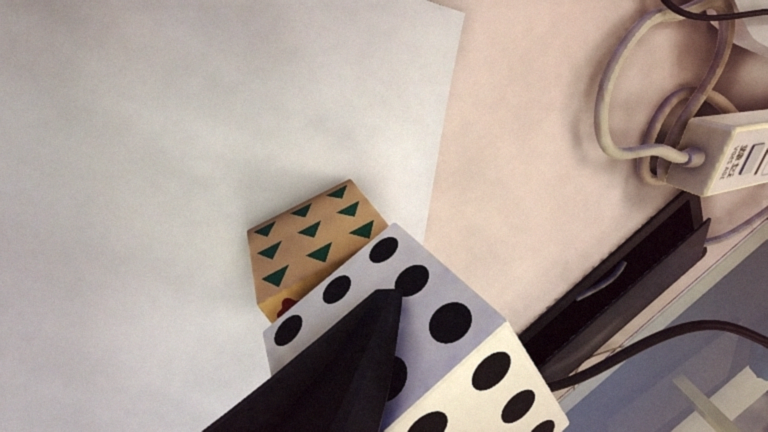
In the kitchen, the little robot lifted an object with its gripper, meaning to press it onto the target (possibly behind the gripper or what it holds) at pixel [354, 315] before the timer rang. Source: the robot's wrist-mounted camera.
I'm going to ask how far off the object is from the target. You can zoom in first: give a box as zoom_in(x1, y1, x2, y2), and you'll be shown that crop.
zoom_in(150, 72, 510, 432)
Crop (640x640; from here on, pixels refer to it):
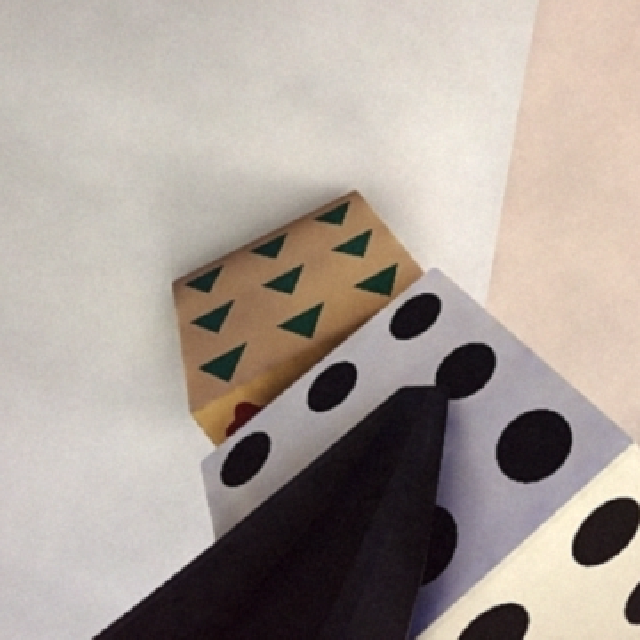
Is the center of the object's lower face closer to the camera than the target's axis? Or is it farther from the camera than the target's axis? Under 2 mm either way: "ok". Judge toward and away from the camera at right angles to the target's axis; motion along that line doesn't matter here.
closer
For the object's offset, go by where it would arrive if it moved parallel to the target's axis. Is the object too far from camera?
No
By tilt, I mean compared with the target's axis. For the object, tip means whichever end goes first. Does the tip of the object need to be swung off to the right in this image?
Yes.
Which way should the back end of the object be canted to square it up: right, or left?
It should be canted left.
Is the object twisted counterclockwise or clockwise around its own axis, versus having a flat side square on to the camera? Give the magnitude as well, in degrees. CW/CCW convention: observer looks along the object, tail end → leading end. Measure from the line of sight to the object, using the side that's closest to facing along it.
9 degrees counterclockwise
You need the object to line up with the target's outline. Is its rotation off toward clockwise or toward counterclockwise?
It's off toward counterclockwise.
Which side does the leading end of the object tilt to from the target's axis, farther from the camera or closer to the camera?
farther
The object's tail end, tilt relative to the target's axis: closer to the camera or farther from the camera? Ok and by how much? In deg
4 degrees closer
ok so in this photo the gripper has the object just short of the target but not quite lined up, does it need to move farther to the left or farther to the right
farther to the left
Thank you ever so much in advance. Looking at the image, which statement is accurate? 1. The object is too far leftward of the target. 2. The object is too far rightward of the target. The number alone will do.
2
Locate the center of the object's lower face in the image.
(396, 440)
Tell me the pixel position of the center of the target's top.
(364, 432)
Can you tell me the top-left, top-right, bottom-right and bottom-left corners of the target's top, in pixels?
(187, 415), (435, 282), (499, 446), (303, 561)
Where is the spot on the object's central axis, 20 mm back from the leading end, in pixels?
(436, 504)
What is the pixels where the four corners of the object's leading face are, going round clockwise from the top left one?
(195, 460), (433, 262), (551, 425), (365, 590)
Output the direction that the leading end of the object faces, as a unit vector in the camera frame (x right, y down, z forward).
[-0.40, -0.36, 0.84]
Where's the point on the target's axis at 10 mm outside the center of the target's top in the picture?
(378, 462)
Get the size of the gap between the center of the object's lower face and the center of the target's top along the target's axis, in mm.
13.6
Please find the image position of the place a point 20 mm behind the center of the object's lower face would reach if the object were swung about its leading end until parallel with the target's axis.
(433, 512)
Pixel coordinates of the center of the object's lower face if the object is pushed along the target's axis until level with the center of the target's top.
(375, 400)
